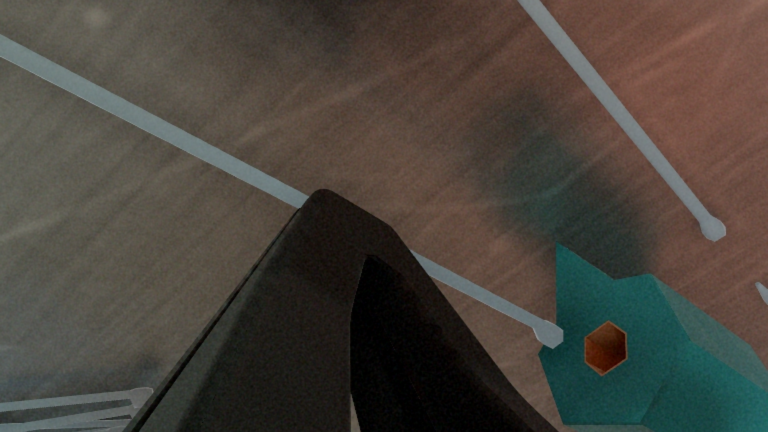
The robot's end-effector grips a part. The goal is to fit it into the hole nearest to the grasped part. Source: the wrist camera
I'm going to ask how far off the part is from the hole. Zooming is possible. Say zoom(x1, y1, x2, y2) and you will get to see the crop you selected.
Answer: zoom(450, 220, 660, 430)
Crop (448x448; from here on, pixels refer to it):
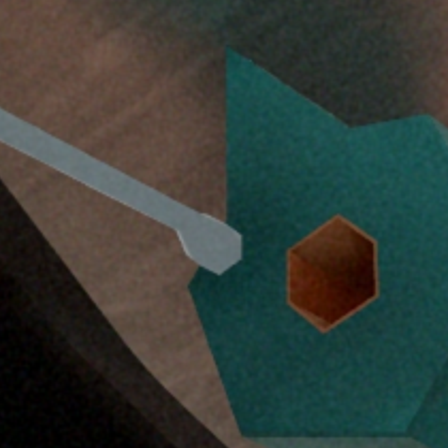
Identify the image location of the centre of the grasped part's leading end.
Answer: [230, 253]
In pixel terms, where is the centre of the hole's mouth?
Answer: [331, 272]
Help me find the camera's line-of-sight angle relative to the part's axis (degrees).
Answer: 40.5
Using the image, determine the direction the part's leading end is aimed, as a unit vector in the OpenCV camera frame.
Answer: [0.75, 0.41, 0.52]
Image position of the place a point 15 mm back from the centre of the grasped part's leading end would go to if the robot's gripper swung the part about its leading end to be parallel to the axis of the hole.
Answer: [118, 189]
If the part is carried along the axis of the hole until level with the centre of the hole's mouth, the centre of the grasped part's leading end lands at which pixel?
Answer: [255, 268]
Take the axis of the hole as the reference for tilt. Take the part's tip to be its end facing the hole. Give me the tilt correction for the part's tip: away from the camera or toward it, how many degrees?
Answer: Toward the camera, 3.8°
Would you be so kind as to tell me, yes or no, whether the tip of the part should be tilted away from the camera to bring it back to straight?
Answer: No
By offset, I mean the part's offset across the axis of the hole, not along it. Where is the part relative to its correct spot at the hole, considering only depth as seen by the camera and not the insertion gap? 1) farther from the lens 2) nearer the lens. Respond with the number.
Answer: 1
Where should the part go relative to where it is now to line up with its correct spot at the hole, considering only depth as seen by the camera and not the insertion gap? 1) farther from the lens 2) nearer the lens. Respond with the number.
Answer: 2
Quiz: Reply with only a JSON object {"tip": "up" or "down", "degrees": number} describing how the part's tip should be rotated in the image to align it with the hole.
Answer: {"tip": "down", "degrees": 1.8}
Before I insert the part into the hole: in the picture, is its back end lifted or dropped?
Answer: Dropped
